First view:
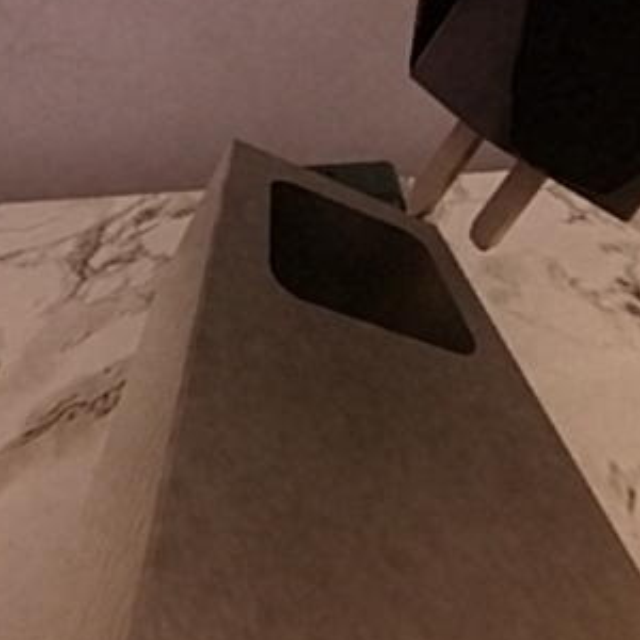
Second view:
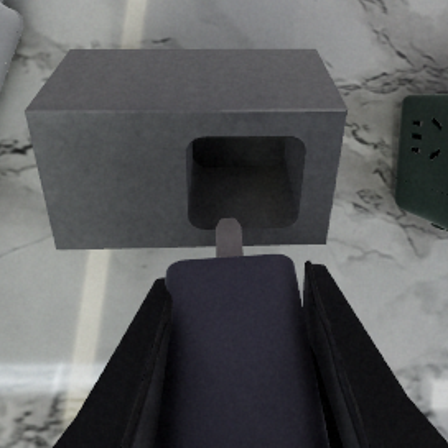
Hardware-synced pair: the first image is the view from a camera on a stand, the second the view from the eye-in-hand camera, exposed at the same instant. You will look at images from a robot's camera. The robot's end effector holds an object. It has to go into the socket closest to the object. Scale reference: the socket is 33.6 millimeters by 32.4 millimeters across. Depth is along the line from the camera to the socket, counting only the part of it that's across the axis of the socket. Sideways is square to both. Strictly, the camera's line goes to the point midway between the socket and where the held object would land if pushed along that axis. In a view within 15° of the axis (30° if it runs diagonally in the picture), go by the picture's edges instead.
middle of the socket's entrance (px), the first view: [364, 256]
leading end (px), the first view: [444, 229]
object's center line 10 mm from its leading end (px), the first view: [483, 176]
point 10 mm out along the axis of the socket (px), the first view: [395, 206]
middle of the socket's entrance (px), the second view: [244, 185]
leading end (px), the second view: [228, 236]
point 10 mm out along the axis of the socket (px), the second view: [247, 212]
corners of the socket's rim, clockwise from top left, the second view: [185, 137], [307, 135], [297, 227], [188, 230]
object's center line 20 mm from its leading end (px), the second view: [232, 314]
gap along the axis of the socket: 11.6 mm
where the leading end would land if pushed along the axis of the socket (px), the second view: [227, 203]
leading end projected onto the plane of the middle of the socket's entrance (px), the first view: [405, 288]
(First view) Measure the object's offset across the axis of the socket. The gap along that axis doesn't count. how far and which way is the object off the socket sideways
8.0 mm right
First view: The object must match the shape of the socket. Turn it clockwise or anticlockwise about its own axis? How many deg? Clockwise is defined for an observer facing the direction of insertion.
clockwise, 3°
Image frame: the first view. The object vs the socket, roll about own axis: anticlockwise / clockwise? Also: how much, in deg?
anticlockwise, 3°
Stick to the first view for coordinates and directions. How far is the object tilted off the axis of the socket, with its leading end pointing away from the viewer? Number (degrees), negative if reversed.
-2
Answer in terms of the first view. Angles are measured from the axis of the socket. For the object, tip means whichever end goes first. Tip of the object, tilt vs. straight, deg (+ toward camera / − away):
2°
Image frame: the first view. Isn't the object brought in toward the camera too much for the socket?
Yes
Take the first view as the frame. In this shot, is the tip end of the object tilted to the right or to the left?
It's tilted to the left.
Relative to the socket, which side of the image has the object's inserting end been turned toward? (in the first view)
Left
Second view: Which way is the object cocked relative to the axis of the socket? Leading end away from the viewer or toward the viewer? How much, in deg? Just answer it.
toward, 4°
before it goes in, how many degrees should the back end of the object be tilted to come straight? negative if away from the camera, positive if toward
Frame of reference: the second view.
+4°
